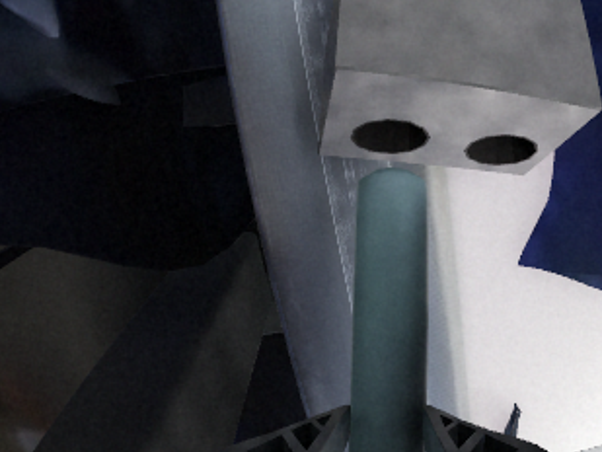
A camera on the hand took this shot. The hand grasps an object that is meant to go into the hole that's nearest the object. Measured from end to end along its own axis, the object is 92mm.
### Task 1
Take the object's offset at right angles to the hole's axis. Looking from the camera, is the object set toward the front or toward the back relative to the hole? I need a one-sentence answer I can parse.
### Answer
It is set toward the front.
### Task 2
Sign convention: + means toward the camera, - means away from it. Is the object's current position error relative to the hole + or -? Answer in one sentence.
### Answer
The error is +.
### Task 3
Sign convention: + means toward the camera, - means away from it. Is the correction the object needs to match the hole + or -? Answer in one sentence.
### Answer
The correction is -.
